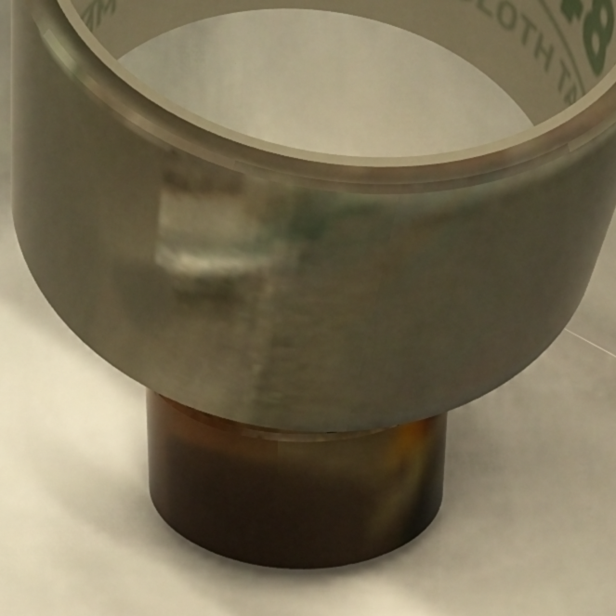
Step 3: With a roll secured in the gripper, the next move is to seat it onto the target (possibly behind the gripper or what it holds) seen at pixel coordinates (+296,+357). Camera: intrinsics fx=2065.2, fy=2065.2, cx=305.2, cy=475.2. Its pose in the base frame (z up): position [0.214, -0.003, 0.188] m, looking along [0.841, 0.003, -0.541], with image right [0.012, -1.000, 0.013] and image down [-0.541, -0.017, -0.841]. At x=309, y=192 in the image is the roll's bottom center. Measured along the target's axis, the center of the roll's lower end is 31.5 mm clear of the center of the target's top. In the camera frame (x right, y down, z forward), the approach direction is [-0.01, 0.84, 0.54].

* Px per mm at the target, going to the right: 6.4
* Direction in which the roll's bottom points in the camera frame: [-0.12, 0.57, 0.81]
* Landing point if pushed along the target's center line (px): x=306, y=380
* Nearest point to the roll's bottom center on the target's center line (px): x=298, y=171

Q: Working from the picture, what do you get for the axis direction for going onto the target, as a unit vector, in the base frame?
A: [0.00, 0.00, -1.00]

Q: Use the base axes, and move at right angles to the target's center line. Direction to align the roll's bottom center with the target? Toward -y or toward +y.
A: +y

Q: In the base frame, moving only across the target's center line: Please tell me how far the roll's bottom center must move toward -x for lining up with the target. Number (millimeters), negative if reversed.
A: -7.3

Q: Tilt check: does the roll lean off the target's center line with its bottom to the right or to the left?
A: Left

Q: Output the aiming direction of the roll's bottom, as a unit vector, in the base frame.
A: [0.37, 0.11, -0.92]

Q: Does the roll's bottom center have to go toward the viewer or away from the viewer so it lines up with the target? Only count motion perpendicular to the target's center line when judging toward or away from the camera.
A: Away

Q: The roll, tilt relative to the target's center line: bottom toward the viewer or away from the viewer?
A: Away

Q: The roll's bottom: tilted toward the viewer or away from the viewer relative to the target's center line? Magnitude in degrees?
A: Away, 22°
